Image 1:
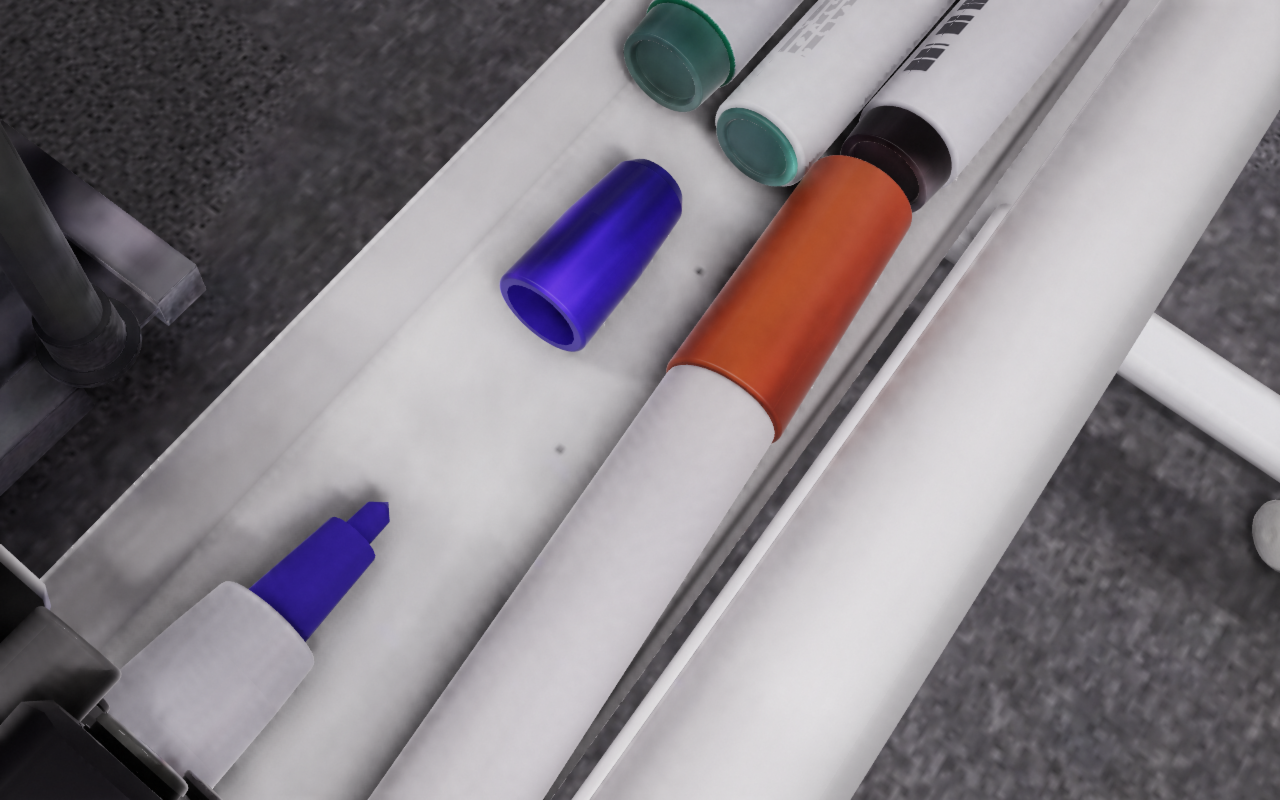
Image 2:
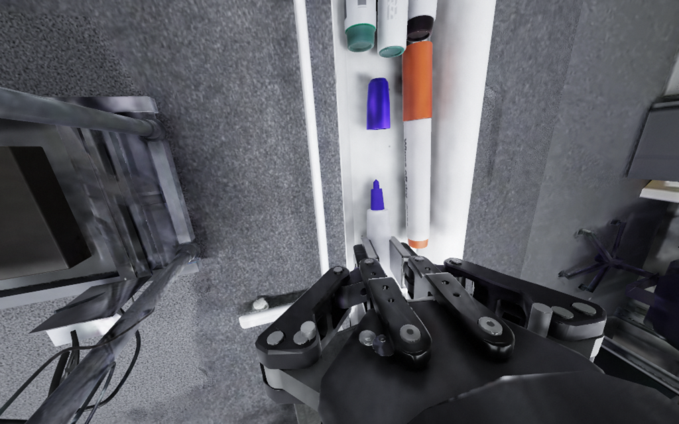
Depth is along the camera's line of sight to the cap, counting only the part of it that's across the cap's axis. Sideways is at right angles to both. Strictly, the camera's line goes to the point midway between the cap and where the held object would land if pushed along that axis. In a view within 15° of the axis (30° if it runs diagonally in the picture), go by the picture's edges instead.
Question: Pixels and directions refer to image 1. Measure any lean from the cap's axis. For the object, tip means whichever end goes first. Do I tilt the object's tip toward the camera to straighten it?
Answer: Yes.
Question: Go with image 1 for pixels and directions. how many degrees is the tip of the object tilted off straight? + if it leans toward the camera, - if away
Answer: -8°
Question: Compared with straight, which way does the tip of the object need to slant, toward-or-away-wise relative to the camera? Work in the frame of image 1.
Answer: Toward the camera
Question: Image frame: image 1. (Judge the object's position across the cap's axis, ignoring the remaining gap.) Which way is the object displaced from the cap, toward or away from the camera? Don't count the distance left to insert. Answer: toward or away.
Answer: away
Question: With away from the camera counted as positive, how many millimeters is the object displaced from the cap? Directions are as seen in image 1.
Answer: 4.3 mm
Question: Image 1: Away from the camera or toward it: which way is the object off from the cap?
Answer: away
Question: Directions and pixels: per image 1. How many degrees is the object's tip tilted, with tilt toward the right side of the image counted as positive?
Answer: 3°
